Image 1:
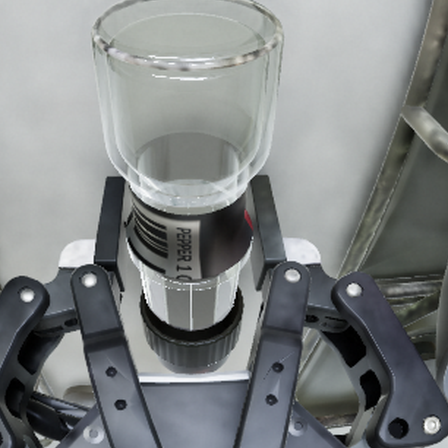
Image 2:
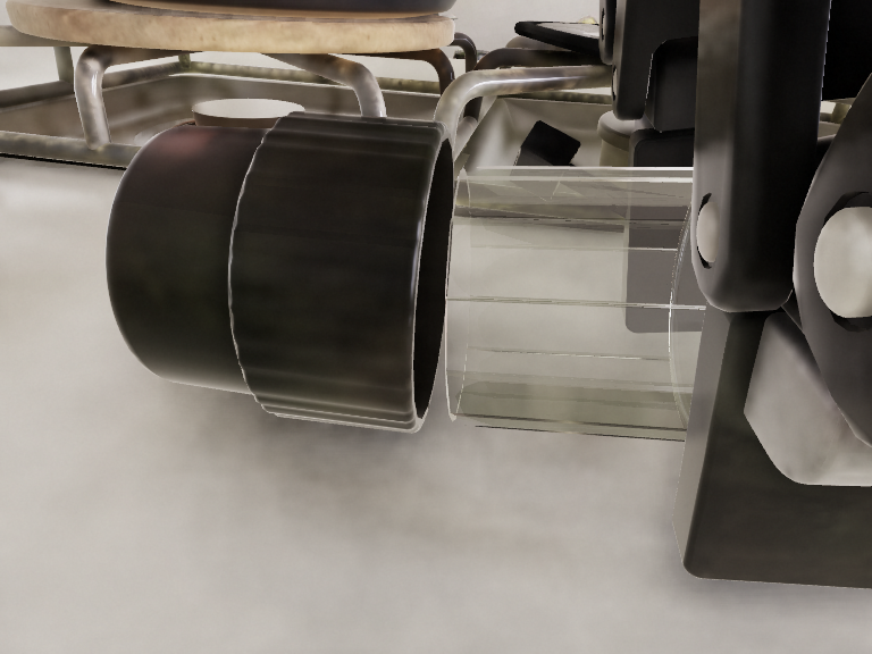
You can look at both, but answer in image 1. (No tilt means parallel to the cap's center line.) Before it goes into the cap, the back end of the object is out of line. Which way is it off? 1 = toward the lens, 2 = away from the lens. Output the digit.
1
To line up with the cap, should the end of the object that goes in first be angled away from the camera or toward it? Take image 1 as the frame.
toward
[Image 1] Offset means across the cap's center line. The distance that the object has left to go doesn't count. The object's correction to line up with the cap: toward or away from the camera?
Toward
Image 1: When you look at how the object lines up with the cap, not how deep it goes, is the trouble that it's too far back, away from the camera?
Yes
